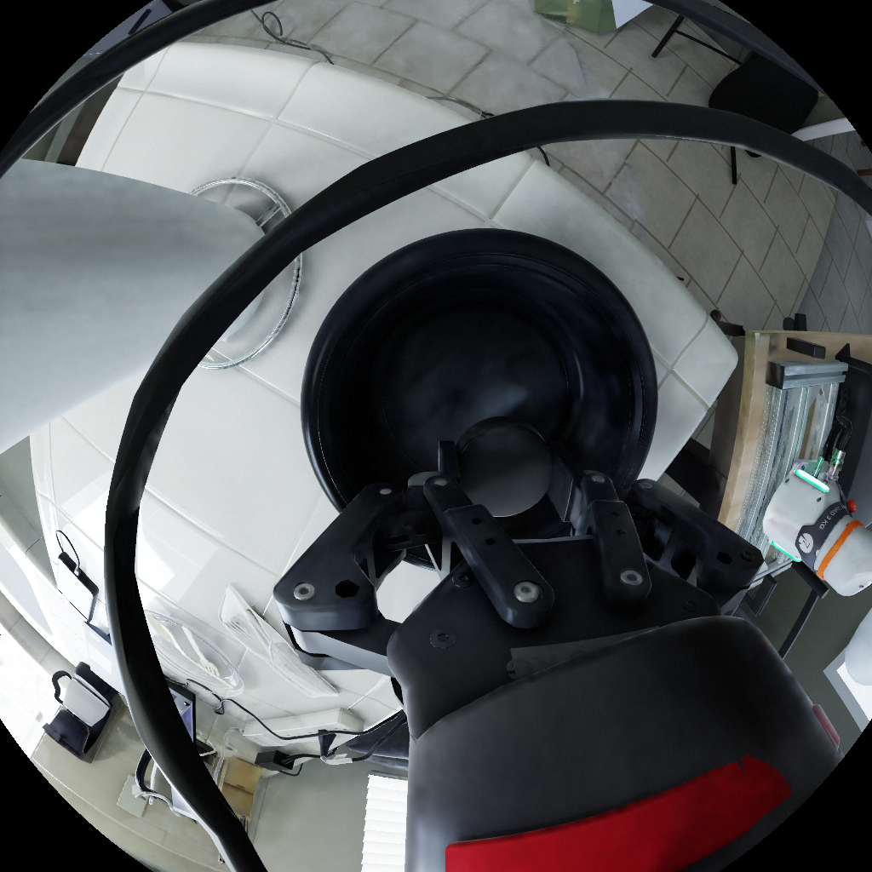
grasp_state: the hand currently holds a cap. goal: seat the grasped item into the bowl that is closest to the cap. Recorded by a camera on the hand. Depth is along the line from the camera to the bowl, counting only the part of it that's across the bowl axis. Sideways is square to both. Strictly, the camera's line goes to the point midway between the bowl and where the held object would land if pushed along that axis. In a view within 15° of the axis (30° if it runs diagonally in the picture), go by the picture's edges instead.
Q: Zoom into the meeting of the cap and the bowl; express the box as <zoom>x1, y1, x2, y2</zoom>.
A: <zoom>130, 90, 660, 620</zoom>
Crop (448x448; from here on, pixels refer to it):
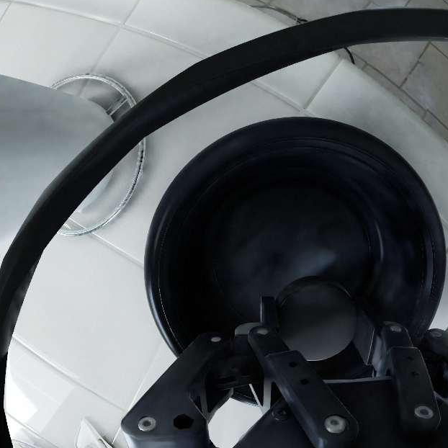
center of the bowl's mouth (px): (304, 287)
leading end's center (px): (312, 314)
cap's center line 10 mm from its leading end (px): (315, 322)
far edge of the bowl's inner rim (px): (340, 389)
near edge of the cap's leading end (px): (299, 278)
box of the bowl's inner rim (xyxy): [164, 139, 430, 397]
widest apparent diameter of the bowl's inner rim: 270 px
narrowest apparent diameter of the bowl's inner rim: 255 px
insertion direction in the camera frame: [0.00, -0.37, 0.93]
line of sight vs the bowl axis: 22°
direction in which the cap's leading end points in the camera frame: [0.00, -0.37, 0.93]
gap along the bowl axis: 3 mm
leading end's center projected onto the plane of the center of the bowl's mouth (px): (311, 312)
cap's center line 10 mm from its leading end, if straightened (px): (315, 322)
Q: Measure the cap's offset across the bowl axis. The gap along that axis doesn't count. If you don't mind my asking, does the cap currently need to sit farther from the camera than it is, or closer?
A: closer
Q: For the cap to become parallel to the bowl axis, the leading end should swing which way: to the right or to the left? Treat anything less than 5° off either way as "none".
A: none
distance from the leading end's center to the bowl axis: 15 mm
